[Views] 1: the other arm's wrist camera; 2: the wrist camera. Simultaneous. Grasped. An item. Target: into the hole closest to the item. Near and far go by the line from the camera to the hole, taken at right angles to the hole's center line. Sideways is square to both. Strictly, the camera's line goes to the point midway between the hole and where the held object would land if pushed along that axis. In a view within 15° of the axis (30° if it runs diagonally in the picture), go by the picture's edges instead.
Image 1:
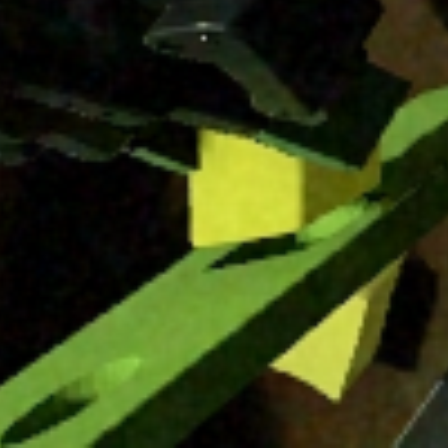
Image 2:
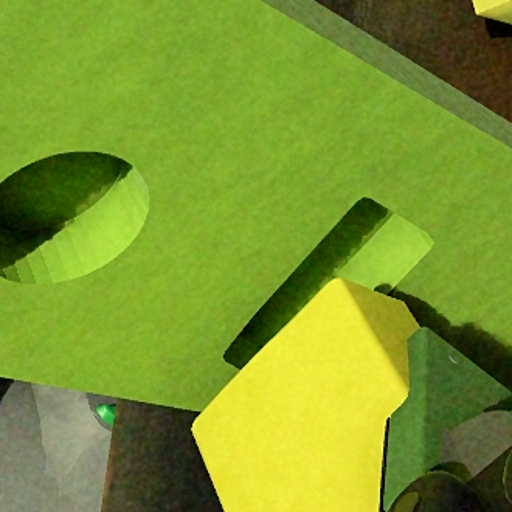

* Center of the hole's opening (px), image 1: [301, 229]
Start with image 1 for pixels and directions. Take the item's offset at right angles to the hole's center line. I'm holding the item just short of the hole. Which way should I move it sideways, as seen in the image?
Right.
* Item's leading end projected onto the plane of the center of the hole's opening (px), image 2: [268, 324]
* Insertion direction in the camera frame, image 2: [-0.43, -0.63, 0.64]
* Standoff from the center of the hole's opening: 9 mm
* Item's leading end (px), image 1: [291, 215]
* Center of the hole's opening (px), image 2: [324, 302]
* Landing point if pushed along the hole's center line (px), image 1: [296, 243]
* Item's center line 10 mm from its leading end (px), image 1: [289, 180]
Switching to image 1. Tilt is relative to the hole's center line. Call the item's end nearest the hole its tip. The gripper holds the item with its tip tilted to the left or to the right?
The tip is tilted to the left.
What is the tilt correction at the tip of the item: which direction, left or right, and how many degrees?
Right, 5°
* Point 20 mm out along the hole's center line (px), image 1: [288, 164]
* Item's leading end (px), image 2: [291, 365]
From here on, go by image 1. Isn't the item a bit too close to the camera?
Yes
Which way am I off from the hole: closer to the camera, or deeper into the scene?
Closer to the camera.
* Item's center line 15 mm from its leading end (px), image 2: [336, 447]
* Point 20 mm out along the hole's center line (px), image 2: [382, 399]
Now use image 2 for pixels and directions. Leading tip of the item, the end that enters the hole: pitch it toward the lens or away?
Away
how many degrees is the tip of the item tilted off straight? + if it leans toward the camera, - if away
+5°
